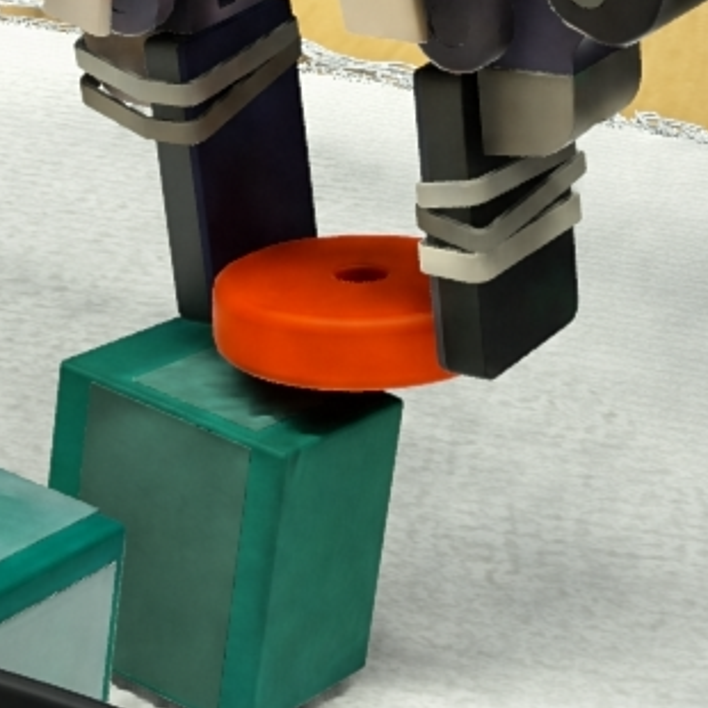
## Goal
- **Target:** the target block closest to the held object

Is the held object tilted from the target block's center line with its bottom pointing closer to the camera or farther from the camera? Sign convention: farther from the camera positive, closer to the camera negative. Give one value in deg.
-2.9
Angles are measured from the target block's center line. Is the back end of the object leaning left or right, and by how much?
Left, 8.5°
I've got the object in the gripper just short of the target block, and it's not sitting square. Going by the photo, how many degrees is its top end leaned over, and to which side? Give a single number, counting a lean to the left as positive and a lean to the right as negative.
8.5°
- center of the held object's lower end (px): [362, 345]
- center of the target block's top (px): [234, 371]
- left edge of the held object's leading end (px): [215, 346]
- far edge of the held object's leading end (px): [366, 299]
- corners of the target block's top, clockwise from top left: [59, 353], [190, 304], [408, 389], [284, 446]
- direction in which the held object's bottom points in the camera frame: [0.03, 0.96, 0.26]
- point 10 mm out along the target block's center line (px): [244, 296]
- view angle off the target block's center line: 67.3 degrees
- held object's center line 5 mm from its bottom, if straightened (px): [367, 307]
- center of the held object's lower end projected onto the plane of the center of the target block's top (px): [356, 386]
